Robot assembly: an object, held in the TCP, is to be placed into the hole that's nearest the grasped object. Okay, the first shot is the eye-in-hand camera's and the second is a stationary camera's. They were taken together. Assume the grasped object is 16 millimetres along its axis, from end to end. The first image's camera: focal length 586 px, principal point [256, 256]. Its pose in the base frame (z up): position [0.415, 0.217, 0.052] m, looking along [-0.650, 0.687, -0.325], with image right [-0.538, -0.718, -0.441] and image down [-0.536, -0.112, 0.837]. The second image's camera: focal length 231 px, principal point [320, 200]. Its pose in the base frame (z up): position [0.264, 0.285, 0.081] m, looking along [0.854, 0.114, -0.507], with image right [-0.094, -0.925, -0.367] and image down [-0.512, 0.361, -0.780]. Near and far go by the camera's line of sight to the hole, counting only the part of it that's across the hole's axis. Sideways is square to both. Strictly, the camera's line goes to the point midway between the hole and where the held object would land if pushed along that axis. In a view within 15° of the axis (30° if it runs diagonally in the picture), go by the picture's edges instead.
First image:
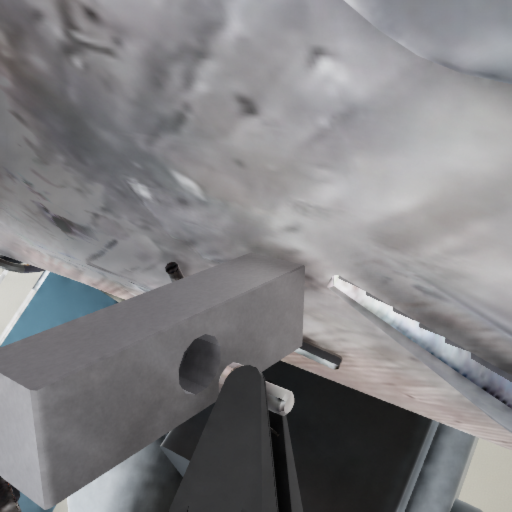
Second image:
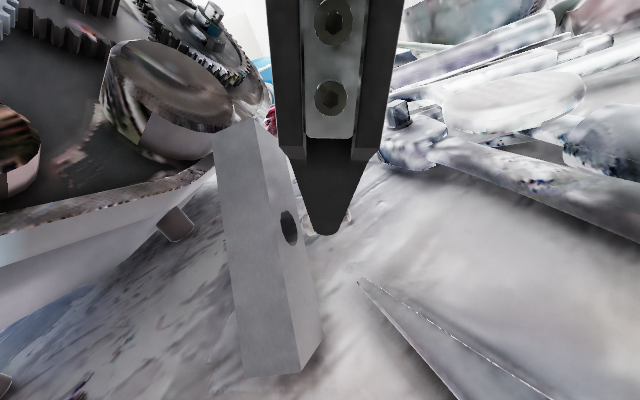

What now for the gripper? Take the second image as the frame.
It's lined up and straight, so push it straight in.
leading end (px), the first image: [225, 377]
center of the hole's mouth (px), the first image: [200, 364]
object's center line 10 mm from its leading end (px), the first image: [264, 394]
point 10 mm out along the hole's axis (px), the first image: [237, 379]
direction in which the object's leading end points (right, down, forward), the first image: [-0.80, -0.20, 0.57]
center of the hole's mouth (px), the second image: [289, 227]
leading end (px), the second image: [304, 225]
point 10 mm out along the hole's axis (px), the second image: [316, 220]
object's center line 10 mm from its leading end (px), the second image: [332, 218]
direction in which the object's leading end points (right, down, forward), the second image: [-0.93, 0.27, 0.26]
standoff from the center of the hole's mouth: 5.9 mm
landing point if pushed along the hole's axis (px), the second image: [288, 230]
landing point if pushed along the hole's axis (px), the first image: [203, 368]

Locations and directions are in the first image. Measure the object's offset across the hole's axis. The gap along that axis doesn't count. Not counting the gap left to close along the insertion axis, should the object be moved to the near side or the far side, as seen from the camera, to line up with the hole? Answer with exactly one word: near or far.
near

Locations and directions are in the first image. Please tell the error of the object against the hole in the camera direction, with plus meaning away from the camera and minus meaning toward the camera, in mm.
+1.7 mm
